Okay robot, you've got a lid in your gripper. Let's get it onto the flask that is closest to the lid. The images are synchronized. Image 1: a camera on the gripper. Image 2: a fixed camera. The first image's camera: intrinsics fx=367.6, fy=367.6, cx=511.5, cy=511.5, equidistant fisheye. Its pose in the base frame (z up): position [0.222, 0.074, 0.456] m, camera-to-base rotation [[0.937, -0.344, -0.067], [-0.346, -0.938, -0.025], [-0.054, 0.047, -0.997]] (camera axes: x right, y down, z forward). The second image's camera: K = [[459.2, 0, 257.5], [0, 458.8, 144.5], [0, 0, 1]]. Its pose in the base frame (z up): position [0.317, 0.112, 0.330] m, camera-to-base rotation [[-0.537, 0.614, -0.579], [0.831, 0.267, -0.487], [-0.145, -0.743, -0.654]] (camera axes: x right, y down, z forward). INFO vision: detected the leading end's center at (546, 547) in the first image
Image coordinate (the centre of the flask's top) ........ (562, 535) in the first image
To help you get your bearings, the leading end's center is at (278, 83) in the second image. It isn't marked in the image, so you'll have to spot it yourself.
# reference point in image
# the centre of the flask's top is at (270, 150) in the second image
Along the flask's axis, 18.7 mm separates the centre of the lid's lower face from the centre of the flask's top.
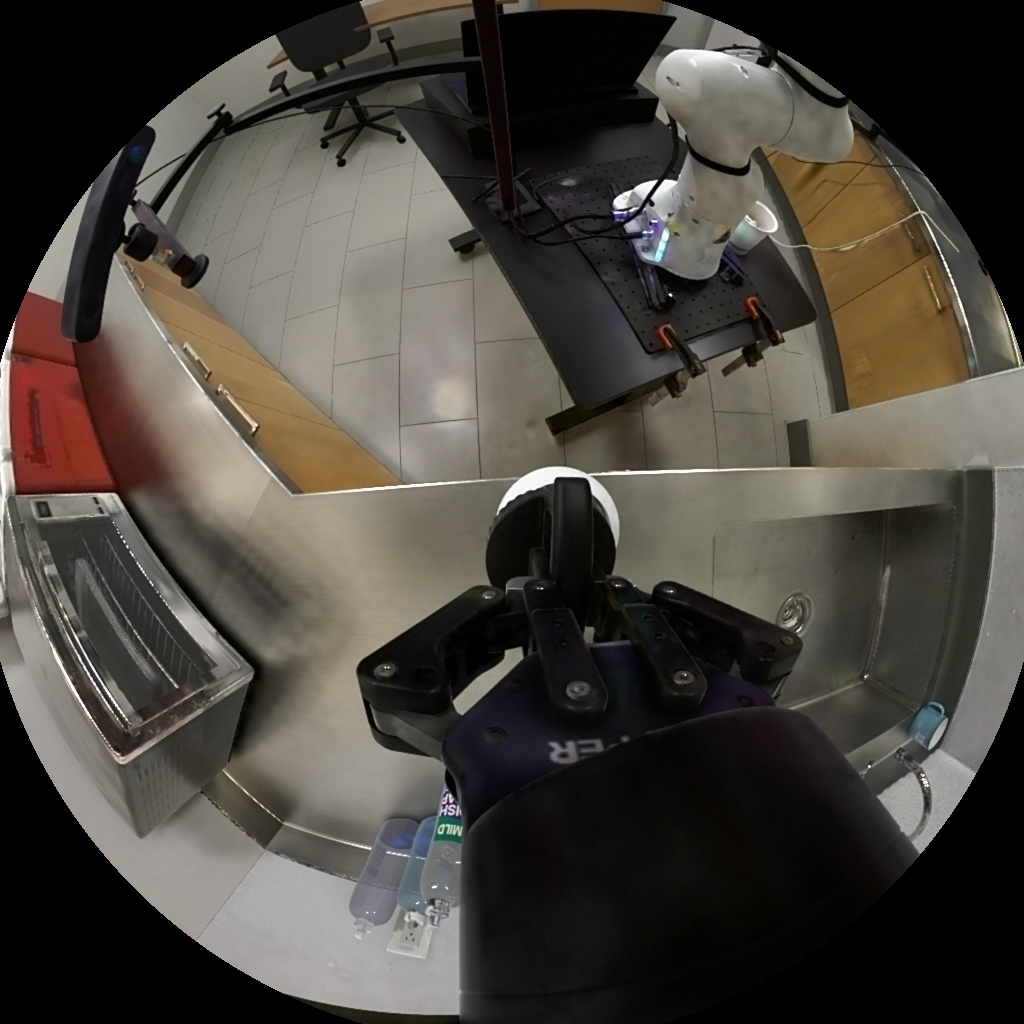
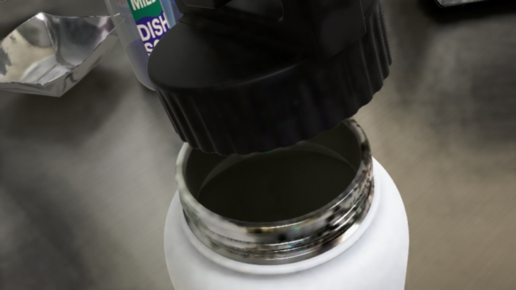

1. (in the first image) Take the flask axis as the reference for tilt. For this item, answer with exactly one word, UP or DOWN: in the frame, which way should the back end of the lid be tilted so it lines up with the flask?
UP
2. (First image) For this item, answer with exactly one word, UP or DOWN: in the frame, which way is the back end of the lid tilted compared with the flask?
DOWN
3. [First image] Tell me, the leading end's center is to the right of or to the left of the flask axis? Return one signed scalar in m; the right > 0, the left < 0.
-0.0101
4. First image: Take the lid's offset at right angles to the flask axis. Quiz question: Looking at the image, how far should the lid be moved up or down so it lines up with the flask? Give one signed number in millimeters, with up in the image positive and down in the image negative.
+4.9 mm
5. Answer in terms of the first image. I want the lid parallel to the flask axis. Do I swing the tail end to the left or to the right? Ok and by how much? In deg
7° left
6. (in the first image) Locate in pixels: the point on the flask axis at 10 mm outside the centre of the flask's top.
(563, 537)
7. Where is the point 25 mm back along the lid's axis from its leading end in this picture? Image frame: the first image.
(555, 562)
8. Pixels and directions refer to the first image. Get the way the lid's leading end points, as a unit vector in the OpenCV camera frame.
[-0.07, -0.21, 0.98]
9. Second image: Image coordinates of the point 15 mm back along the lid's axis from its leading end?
(262, 40)
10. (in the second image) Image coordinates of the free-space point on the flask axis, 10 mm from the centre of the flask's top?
(266, 126)
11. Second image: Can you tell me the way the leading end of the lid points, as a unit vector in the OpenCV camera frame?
[0.34, 0.74, 0.58]
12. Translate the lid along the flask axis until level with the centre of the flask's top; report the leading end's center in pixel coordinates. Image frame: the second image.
(284, 129)
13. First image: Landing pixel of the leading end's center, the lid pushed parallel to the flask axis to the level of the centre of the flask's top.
(545, 543)
